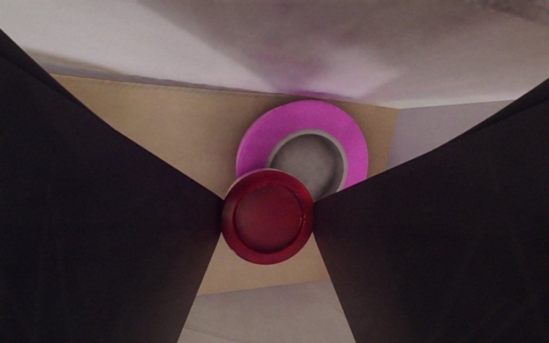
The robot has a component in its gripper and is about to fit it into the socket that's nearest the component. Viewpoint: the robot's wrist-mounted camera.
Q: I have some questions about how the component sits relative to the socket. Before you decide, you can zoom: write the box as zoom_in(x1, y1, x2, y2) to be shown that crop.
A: zoom_in(110, 80, 370, 340)
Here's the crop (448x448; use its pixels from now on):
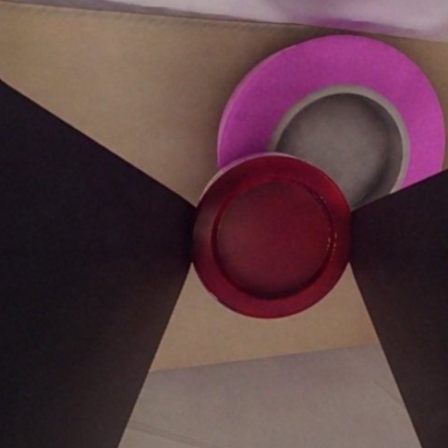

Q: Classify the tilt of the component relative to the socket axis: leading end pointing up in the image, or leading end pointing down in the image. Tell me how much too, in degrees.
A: Down, 13°

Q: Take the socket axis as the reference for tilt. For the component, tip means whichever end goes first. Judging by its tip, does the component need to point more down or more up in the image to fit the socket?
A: up

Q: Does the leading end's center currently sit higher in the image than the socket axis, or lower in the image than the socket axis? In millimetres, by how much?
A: Lower, 17 mm

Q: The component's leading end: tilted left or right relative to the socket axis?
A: Right

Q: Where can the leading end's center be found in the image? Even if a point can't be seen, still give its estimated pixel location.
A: (268, 222)

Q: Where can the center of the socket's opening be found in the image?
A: (340, 162)

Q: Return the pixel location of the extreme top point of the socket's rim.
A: (344, 92)

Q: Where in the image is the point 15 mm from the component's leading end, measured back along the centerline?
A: (274, 236)

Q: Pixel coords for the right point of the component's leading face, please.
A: (336, 216)

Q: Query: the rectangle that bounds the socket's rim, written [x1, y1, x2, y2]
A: [273, 92, 402, 225]

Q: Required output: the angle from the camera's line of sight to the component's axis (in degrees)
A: 16°

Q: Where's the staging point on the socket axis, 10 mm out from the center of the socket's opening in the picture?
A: (353, 172)

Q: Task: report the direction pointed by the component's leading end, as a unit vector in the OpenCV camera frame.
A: [-0.16, -0.04, 0.99]

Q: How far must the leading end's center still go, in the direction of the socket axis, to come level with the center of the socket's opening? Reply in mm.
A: 5 mm

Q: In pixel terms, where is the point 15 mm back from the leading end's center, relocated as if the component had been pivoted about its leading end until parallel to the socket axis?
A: (277, 248)

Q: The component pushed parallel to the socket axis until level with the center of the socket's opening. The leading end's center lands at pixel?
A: (265, 215)
